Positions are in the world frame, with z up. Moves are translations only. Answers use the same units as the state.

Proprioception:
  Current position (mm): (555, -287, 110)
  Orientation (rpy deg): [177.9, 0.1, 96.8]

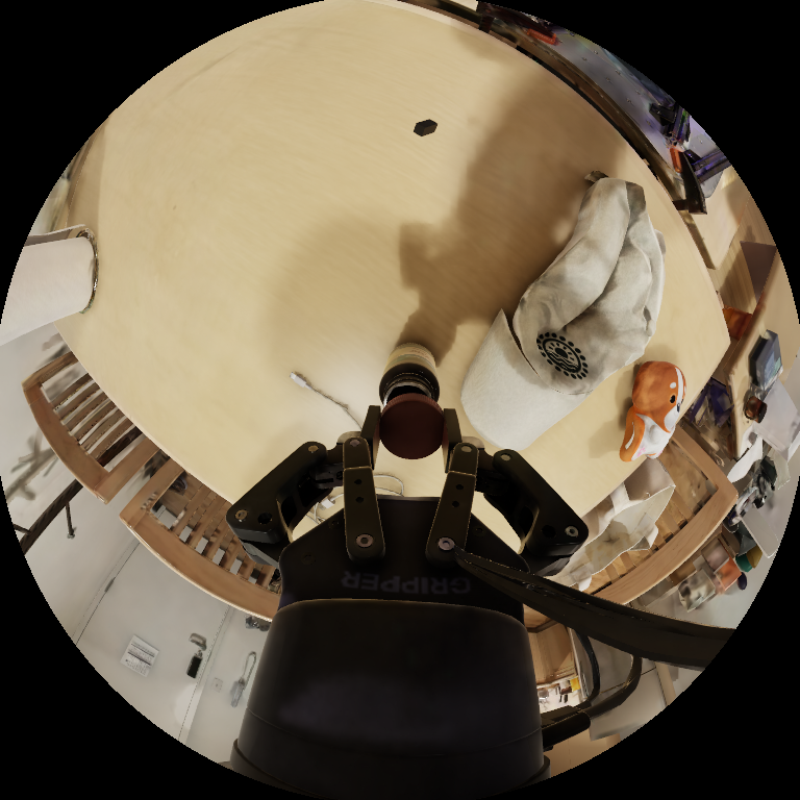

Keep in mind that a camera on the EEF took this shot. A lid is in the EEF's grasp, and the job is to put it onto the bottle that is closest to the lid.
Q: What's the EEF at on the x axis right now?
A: 555 mm

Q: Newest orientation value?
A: [177.9, 0.1, 96.8]

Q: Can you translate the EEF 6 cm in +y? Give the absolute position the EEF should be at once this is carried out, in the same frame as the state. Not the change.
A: (555, -227, 110)
